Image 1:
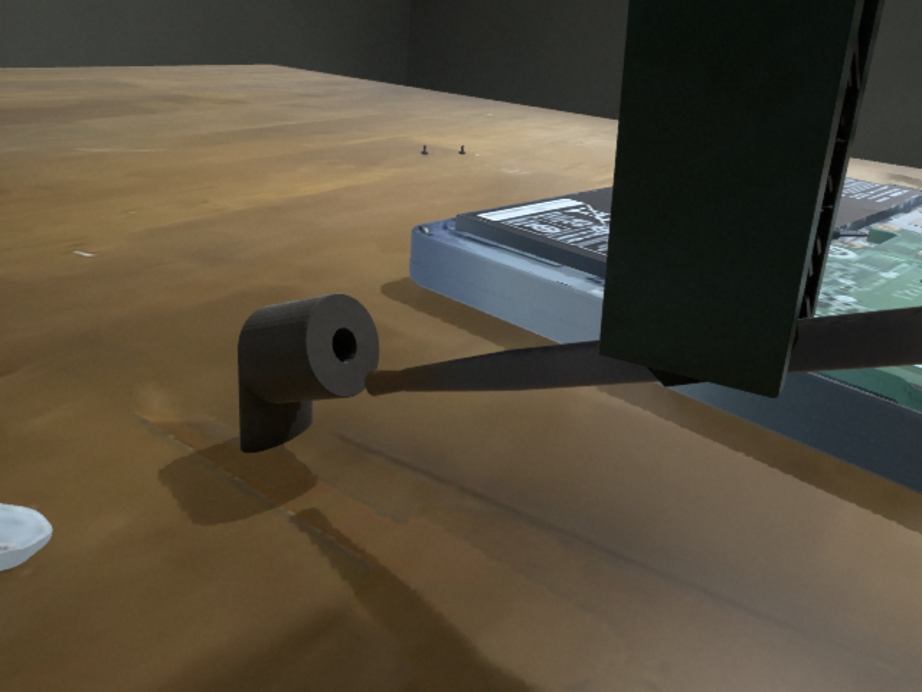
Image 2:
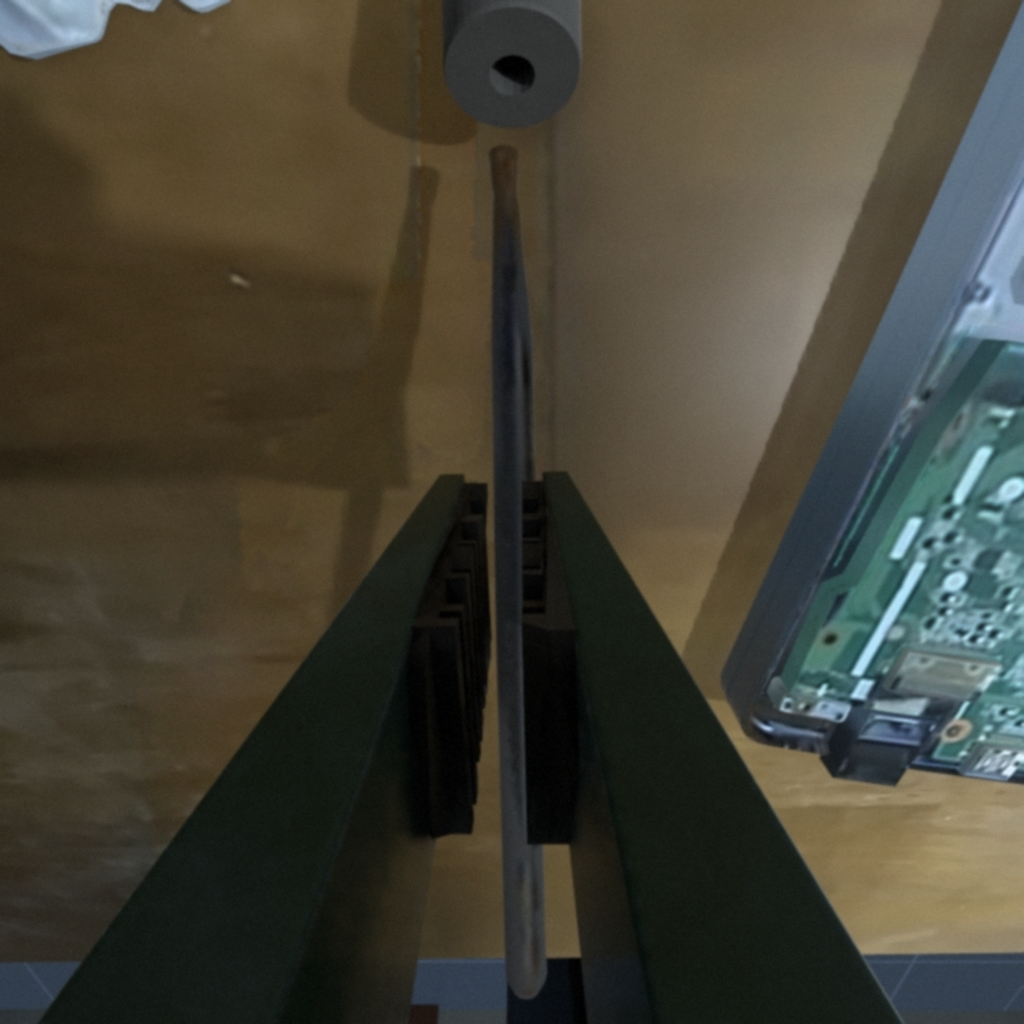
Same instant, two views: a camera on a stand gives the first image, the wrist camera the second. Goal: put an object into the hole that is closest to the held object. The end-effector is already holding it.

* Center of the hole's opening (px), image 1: [344, 345]
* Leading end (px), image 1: [373, 383]
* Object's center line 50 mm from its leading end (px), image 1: [613, 362]
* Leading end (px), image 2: [503, 155]
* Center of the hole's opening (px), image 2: [512, 76]
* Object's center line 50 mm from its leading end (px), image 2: [511, 454]
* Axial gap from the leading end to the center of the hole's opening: 6.4 mm
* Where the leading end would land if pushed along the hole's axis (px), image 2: [502, 117]
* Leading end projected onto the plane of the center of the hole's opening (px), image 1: [349, 385]
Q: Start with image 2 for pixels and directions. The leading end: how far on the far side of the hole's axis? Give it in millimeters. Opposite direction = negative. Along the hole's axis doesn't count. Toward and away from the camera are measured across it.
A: 7.8
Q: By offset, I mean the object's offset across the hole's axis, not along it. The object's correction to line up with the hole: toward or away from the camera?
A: Toward
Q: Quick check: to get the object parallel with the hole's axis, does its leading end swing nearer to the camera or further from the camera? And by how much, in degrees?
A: 0°
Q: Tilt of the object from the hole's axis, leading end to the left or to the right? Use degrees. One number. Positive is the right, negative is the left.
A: -1
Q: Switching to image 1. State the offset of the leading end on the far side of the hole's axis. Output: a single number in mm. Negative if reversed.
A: 0.2
